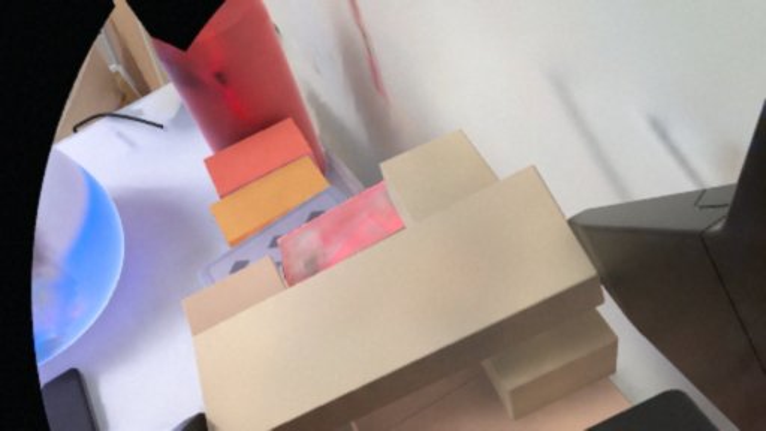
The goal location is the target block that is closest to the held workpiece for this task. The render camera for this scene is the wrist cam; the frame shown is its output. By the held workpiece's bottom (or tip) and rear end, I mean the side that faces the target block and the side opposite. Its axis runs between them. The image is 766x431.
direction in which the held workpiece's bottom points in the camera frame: [0.36, 0.44, 0.82]
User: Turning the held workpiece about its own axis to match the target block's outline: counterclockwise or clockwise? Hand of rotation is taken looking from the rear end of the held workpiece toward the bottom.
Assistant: counterclockwise
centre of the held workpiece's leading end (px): x=401, y=332
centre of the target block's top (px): x=405, y=361
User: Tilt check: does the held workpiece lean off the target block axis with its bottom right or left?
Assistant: right
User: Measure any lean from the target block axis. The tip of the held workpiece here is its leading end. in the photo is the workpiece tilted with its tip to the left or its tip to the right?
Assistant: right
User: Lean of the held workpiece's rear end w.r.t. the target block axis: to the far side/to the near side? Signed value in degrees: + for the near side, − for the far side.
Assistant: 10
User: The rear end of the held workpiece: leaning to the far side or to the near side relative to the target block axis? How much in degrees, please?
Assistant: 10° to the near side
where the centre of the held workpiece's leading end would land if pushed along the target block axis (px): x=424, y=388
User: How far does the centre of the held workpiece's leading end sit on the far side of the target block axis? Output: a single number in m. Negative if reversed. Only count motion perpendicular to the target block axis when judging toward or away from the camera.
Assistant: -0.0083
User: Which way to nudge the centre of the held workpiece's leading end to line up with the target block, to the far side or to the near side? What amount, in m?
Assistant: 0.0083 m to the far side
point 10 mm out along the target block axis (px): x=396, y=340
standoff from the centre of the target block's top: 0.0246 m
